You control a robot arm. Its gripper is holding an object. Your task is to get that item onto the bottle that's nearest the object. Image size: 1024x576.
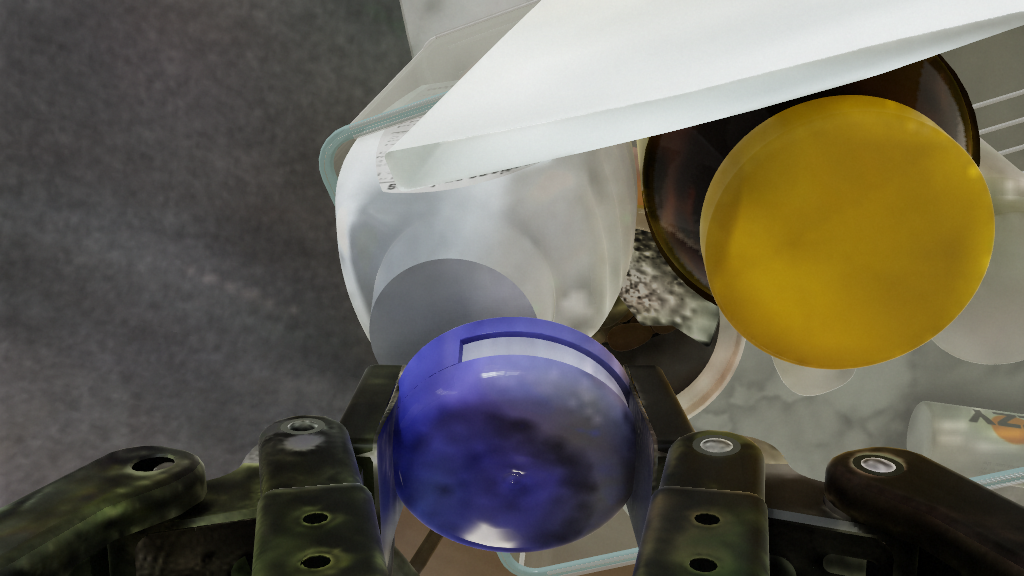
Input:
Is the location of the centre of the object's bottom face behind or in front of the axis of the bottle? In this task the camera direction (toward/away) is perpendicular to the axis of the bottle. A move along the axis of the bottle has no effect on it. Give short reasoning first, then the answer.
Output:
Leading end at (514, 410), bottle at (453, 337)
Gap along the axis ≈ 11.9 mm
Pushed straight on, it lands at (520, 374)
Its miss has a component of 21.2 px away from the viewer
Scale that way ≈ 4.88 px/mm
Offset = 21.2 / 4.88 = 4.3 mm
Final answer: Behind

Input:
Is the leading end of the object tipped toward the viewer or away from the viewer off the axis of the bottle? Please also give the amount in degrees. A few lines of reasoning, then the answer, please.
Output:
Leading end at (514, 410)
10 mm back along its center line: (513, 454)
If it were straight, that would be at (509, 445)
The difference has a component of 8.1 px away from the viewer
At about 5.22 px/mm, that's 8.1 / 5.22 = 1.6 mm
Its tail end leans asin(1.6 / 10) = 9° that way, so its leading end points toward the viewer
Final answer: 9 degrees toward

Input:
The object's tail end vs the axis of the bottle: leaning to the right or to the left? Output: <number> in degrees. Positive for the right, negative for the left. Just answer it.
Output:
+6
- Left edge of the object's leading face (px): (395, 393)
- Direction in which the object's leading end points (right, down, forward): [0.01, -0.58, 0.81]
